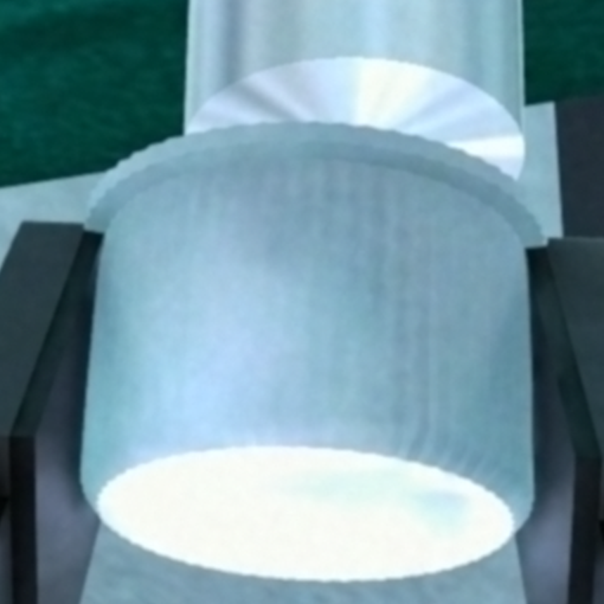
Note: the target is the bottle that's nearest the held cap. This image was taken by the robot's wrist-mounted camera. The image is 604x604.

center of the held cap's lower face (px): (314, 231)
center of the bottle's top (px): (353, 157)
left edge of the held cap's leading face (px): (86, 223)
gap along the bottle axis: 5.7 mm
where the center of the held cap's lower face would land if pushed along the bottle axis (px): (315, 166)

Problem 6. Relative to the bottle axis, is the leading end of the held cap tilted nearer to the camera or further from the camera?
nearer

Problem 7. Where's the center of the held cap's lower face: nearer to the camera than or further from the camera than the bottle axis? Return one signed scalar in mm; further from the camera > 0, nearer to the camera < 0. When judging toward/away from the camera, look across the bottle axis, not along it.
1.5

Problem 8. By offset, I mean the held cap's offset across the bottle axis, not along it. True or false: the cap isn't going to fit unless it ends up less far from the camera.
True

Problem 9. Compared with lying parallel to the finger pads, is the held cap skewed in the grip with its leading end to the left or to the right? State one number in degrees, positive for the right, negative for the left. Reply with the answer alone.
0.3

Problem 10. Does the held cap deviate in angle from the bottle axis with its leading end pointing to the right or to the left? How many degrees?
right, 0.8°
